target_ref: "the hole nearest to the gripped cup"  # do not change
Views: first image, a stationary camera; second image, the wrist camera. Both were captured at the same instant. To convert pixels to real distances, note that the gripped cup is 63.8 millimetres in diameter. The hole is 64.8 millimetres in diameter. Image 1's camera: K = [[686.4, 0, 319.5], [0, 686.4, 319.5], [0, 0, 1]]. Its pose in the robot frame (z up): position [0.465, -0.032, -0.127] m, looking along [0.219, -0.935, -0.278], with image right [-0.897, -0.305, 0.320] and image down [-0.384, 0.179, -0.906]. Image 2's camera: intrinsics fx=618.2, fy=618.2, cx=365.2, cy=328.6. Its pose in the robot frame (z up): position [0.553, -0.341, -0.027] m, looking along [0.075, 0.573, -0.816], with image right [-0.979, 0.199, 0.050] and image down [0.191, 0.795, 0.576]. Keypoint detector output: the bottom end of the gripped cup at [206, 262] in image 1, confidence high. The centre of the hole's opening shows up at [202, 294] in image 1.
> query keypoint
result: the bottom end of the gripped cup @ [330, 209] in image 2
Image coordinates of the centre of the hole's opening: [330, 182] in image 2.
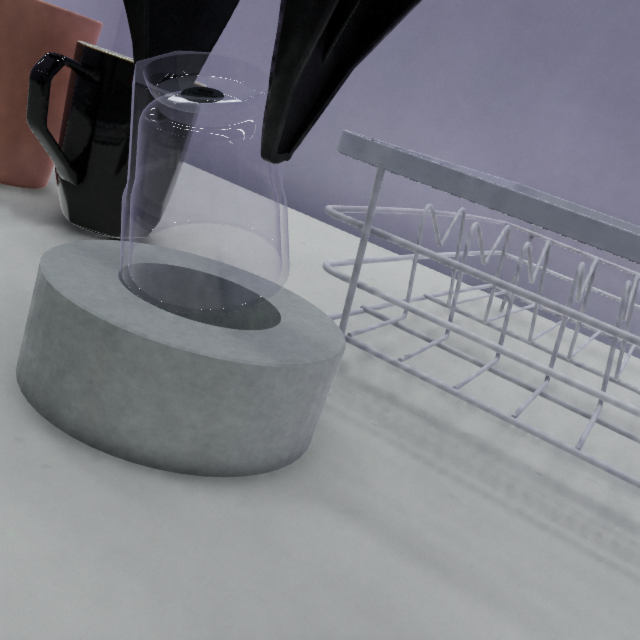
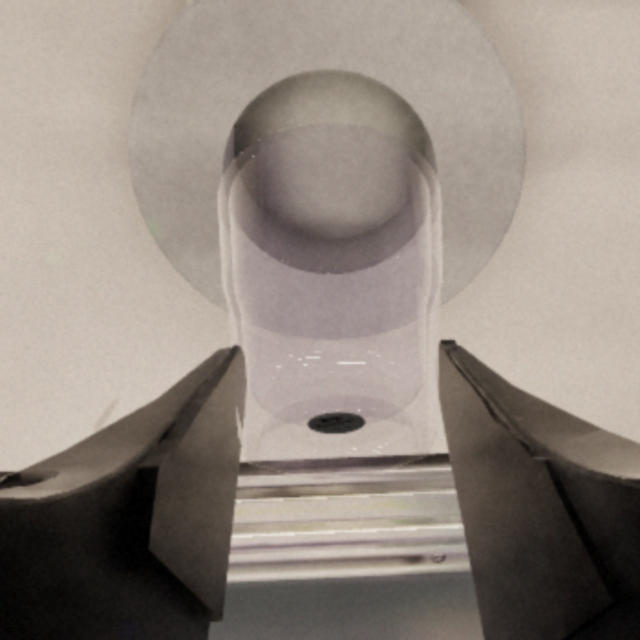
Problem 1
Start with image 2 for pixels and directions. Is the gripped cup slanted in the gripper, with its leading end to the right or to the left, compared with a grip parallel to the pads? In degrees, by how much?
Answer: 0 degrees

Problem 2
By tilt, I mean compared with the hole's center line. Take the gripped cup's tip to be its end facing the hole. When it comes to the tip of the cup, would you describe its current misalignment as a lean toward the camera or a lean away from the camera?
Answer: Toward

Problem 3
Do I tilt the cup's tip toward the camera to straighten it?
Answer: No.

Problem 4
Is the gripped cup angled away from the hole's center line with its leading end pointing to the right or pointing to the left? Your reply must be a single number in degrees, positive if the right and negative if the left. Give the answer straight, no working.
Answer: -1

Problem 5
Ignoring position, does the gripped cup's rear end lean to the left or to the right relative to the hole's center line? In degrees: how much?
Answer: right, 1 degree

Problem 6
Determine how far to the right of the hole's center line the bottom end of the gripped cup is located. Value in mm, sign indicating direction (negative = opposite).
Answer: 0

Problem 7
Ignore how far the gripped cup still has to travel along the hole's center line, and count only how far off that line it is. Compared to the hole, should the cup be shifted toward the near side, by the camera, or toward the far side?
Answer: Toward the near side, 3 mm.
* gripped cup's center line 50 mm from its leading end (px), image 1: [205, 139]
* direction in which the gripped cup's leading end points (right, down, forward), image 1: [-0.10, 0.78, 0.62]
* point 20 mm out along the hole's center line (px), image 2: [331, 209]
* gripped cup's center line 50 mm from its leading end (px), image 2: [336, 363]
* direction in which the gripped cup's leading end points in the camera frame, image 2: [-0.06, -0.86, 0.50]
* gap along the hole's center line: 13 mm
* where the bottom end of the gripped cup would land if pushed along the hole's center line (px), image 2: [330, 191]
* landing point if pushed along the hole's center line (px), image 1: [197, 294]

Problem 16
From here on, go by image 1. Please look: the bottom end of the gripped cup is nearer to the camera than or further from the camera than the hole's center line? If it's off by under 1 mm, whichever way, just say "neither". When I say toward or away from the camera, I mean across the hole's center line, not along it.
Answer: nearer

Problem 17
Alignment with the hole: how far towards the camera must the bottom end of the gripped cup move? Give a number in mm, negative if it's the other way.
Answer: -2

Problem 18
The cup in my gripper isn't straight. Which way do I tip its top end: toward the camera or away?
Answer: Away from the camera.

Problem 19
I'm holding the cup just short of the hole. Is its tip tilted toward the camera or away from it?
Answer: Away from the camera.
